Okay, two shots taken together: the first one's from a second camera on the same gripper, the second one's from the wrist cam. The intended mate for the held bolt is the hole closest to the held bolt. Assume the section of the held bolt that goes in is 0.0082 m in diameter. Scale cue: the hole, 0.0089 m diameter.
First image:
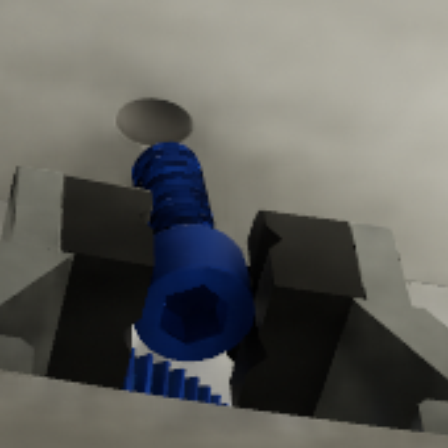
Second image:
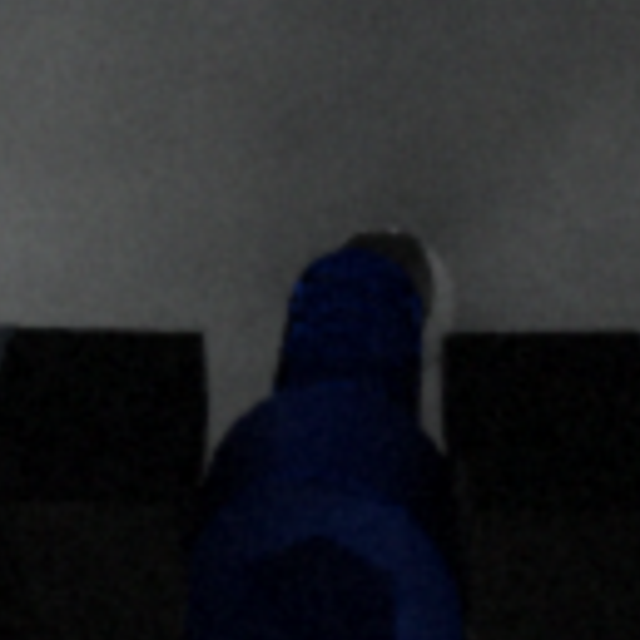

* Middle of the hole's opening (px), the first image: (153, 123)
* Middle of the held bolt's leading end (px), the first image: (166, 171)
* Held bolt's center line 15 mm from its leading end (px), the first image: (180, 245)
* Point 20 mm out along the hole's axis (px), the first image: (137, 261)
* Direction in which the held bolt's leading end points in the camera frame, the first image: [-0.09, -0.37, 0.92]
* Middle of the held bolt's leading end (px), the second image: (356, 309)
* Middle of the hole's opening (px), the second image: (385, 304)
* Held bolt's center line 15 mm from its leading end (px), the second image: (339, 449)
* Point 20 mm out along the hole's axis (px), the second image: (408, 338)
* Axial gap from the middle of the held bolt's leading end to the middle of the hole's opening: 6.5 mm
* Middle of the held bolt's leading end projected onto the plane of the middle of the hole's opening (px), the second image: (352, 299)
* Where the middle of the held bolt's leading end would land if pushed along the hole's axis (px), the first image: (171, 128)
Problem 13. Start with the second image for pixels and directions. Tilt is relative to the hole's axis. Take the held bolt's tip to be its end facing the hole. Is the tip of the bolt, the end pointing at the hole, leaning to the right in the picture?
Yes
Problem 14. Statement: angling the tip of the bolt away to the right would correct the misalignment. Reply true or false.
false
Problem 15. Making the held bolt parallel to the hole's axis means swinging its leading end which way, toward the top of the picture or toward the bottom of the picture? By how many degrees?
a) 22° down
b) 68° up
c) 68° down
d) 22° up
a
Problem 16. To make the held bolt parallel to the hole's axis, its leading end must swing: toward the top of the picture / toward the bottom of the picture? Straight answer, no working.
Down
